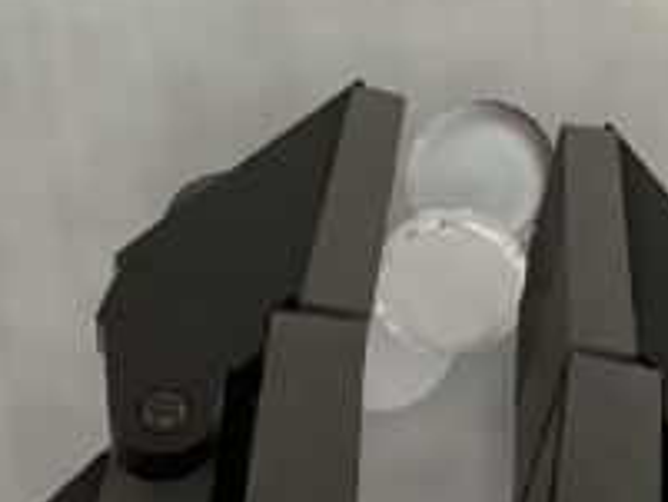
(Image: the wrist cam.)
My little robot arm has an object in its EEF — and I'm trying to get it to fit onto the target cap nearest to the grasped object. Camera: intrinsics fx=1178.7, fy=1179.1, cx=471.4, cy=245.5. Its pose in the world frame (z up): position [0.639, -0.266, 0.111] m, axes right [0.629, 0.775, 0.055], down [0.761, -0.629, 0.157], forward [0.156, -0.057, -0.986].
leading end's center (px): (450, 279)
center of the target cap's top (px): (482, 177)
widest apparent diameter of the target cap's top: 155 px
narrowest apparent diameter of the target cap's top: 152 px
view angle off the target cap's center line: 6.8°
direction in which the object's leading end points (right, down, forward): [-0.04, -0.42, 0.91]

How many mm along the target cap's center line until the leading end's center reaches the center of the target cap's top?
Can't tell exactly from nearly end-on: probably 0 to 12 mm. A side view would help.
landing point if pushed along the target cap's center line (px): (449, 274)

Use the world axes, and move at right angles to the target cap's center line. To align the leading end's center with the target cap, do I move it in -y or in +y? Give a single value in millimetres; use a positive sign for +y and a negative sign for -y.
+11

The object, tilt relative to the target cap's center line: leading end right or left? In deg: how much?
Can't tell exactly from this view: somewhere between 15.0° left and 20.0° right. I'd look again from closer, or from another side.

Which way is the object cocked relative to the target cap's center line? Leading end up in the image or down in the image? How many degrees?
Hard to tell from this view: probably between 30.0° up and 6.0° down. I'd look again from closer, or from another side.

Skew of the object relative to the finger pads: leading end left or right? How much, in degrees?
Can't tell exactly from this view: somewhere between 13.0° left and 22.0° right. A closer look or another angle would help.

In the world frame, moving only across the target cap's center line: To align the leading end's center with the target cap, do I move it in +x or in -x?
-x

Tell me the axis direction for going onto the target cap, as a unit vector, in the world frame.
[0.00, 0.00, -1.00]

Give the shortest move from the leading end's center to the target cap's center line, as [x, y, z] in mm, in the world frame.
[-7.0, 11.0, 0.0]

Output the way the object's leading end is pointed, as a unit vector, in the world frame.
[-0.20, 0.18, -0.96]

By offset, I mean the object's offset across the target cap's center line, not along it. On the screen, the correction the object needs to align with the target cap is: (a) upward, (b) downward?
(a) upward

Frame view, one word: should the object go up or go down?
up
